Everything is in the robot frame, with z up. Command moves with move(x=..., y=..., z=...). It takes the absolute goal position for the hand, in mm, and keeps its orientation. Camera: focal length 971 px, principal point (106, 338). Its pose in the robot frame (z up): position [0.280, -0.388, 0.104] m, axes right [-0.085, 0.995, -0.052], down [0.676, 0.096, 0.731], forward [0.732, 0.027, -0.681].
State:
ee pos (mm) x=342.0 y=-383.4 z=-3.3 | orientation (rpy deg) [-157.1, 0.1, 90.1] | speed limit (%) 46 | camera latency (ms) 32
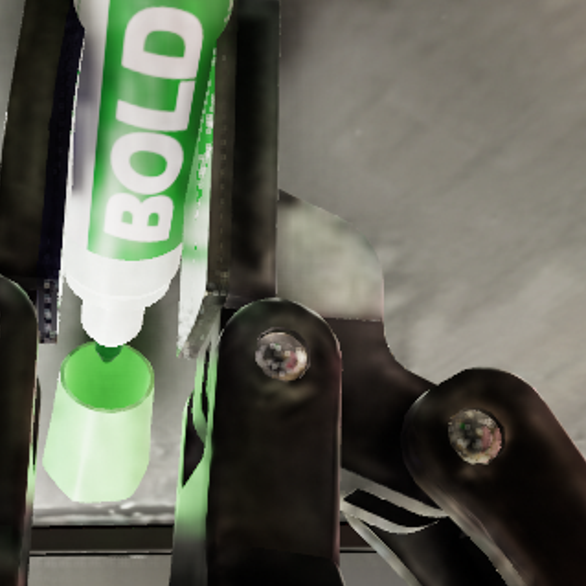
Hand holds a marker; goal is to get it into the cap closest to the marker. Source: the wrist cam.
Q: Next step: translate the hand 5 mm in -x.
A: move(x=337.0, y=-383.4, z=-3.3)

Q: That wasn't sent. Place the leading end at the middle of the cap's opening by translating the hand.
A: move(x=343.6, y=-383.1, z=-1.4)
